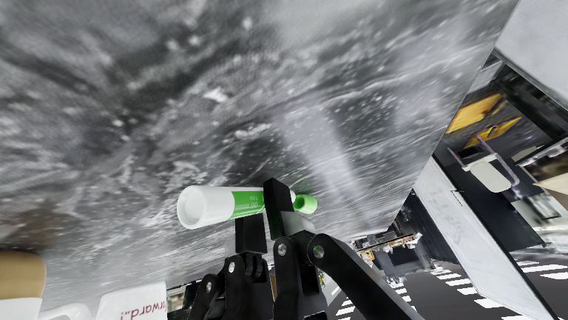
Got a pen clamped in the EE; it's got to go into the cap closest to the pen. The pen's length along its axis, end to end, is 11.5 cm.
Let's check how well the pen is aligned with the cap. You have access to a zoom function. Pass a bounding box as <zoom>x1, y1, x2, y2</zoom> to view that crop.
<zoom>250, 150, 350, 250</zoom>
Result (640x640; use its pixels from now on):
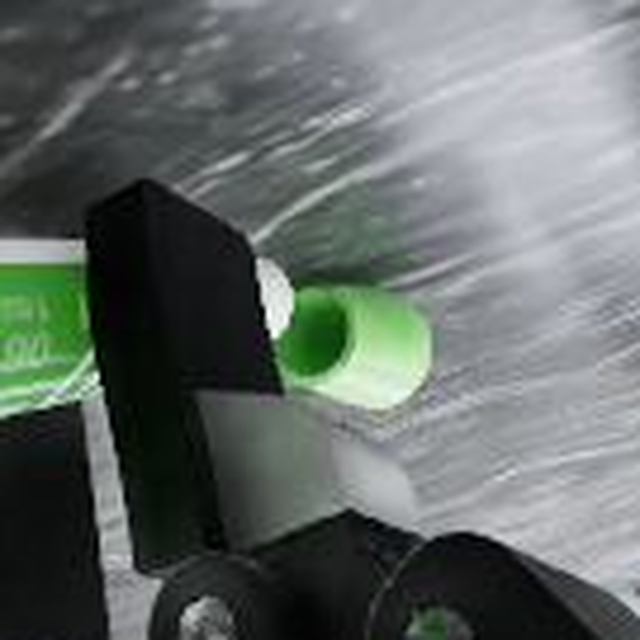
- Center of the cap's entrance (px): (309, 332)
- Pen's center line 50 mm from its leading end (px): (118, 321)
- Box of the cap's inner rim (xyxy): [272, 288, 348, 376]
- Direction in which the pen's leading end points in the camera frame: [0.43, 0.13, 0.89]
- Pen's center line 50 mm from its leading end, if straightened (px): (73, 244)
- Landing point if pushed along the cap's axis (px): (291, 303)
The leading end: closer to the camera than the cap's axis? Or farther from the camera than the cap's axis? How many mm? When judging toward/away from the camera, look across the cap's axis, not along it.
Farther, 4.1 mm
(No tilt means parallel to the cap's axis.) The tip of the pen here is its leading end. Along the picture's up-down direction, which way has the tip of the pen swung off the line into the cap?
Upward
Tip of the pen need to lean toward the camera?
Yes
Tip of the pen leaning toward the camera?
No
